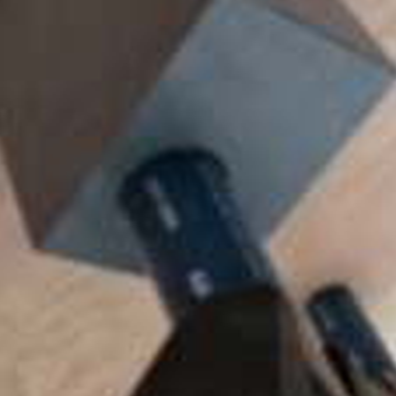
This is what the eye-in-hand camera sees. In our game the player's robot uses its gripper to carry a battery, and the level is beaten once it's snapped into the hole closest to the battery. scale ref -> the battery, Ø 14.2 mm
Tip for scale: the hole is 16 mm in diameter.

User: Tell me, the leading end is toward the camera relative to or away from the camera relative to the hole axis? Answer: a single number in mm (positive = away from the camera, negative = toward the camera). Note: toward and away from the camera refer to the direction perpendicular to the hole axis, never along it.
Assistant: -1.8
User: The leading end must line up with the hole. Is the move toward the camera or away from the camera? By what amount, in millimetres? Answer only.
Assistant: 1.8 mm away
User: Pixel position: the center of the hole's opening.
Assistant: (173, 193)
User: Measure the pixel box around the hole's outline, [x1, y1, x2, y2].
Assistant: [115, 146, 229, 237]
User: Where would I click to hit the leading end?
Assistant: (170, 187)
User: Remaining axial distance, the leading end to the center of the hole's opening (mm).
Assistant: 0.6 mm
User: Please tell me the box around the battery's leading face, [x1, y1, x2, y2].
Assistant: [118, 145, 221, 227]
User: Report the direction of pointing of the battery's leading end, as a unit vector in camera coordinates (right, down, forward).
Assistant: [-0.41, -0.64, 0.64]
